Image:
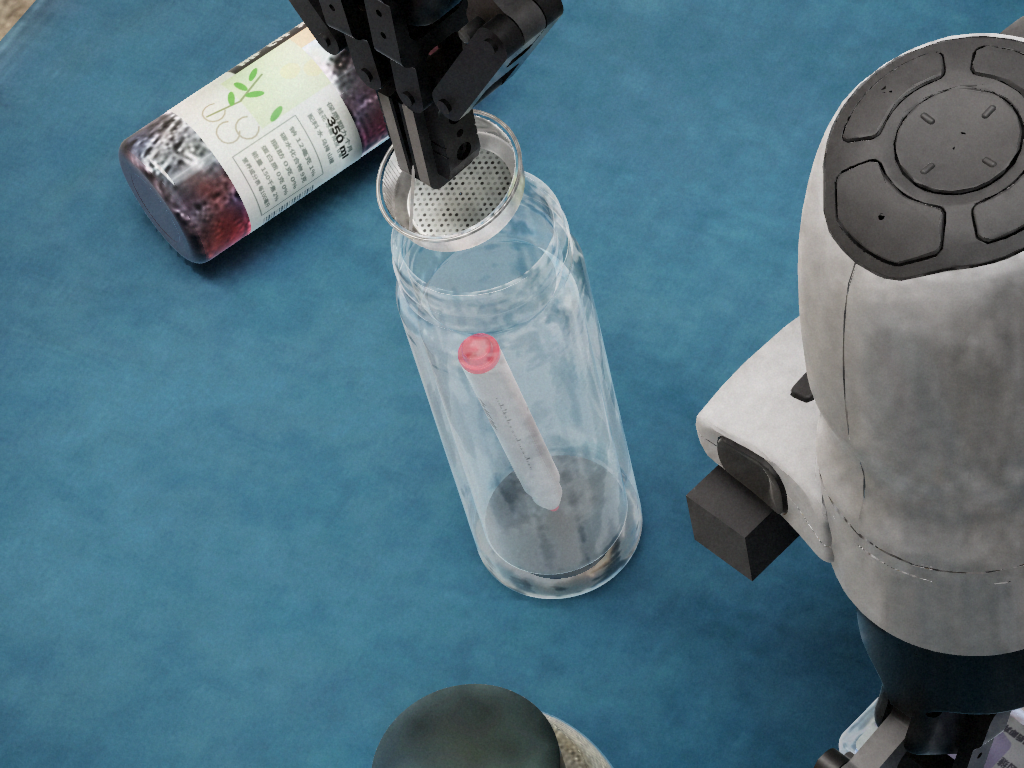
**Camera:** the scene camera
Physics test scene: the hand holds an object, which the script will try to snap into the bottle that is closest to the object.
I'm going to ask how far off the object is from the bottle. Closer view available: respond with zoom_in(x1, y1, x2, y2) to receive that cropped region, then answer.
zoom_in(320, 0, 670, 350)
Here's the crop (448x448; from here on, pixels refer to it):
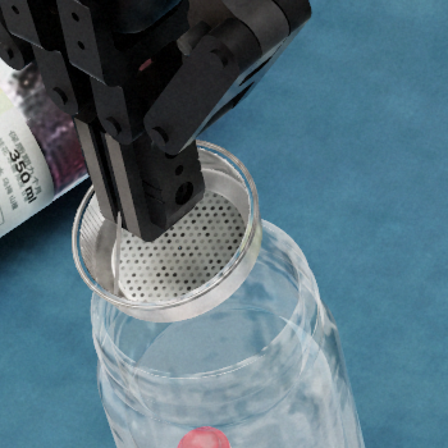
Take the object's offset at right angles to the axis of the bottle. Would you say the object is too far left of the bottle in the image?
Yes
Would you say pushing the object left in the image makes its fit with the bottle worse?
Yes
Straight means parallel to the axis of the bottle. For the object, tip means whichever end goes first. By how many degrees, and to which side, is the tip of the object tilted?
10° to the right
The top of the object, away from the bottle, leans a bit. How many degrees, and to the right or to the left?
10° to the left
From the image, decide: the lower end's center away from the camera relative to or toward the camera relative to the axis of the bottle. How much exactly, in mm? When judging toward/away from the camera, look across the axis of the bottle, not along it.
away, 5 mm
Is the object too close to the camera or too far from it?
Too far
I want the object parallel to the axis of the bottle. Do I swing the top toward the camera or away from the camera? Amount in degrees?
away, 8°
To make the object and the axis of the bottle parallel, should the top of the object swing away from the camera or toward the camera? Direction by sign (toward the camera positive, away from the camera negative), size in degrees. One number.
-8
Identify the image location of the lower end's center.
(180, 248)
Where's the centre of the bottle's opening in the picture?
(199, 293)
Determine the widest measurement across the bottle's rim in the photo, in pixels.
202 px
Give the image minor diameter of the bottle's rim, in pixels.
150 px
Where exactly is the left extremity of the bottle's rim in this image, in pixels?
(101, 320)
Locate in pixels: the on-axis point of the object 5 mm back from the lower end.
(174, 239)
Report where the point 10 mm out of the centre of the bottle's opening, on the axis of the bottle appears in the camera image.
(192, 268)
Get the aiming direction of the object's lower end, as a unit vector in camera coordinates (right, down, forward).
[0.30, 0.43, 0.85]
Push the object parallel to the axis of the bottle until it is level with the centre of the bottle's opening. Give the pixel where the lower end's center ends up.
(190, 282)
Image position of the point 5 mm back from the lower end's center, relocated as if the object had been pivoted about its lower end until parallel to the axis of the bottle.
(177, 236)
